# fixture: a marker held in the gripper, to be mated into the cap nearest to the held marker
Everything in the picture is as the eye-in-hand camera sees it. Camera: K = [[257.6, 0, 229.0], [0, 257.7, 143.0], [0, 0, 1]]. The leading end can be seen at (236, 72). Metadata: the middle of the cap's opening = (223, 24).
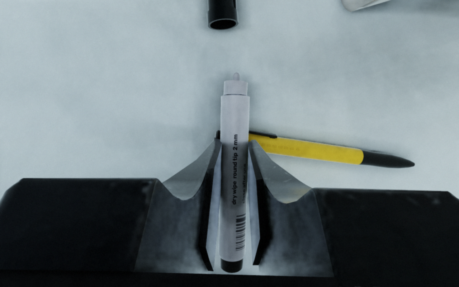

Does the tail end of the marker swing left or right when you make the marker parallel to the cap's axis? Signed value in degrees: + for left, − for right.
-6

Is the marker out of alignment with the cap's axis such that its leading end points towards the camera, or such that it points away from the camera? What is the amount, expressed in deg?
2° away

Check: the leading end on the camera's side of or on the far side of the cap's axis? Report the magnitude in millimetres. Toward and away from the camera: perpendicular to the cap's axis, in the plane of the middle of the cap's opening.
1.5 mm to the camera's side

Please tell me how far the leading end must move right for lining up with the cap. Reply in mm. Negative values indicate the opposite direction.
-4.9

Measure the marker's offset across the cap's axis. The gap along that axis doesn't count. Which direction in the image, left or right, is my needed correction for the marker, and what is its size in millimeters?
Left, 4.9 mm
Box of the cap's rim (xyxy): [210, 19, 236, 29]
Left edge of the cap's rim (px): (210, 26)
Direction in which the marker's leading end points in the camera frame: [0.02, -1.00, -0.06]
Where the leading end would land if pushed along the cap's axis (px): (232, 22)
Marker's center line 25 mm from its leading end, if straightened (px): (240, 118)
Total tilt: 7°
